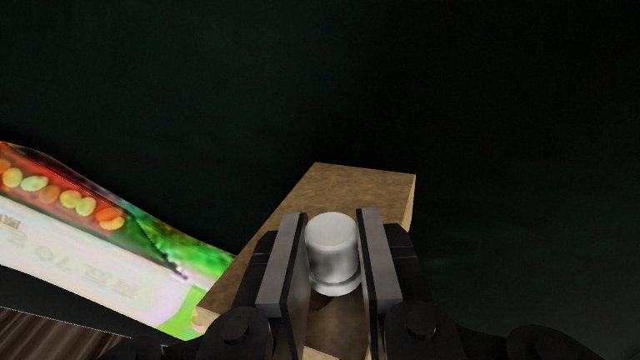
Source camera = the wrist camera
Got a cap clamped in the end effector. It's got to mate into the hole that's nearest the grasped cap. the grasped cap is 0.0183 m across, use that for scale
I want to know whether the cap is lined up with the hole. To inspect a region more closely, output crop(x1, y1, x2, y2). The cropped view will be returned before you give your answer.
crop(200, 150, 410, 360)
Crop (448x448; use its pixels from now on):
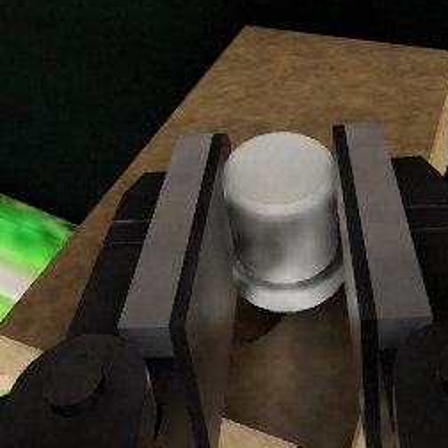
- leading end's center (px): (287, 258)
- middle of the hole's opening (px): (227, 288)
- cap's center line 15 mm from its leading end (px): (280, 188)
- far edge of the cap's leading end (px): (279, 211)
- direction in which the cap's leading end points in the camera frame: [0.09, 0.81, 0.58]
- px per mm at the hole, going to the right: 6.7
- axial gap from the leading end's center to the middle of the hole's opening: 3.7 mm
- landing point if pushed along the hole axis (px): (288, 275)
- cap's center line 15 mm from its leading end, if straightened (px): (281, 183)
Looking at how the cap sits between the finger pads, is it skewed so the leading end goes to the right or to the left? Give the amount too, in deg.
left, 1°
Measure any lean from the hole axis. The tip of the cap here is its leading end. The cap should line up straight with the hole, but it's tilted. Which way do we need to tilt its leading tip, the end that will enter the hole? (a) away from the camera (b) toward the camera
b
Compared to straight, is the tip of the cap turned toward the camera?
No
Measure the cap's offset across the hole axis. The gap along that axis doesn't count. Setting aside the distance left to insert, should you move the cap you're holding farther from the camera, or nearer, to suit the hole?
Nearer
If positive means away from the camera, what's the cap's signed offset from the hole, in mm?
+1.0 mm
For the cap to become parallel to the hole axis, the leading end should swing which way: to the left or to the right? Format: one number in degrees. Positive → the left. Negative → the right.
1
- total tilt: 3°
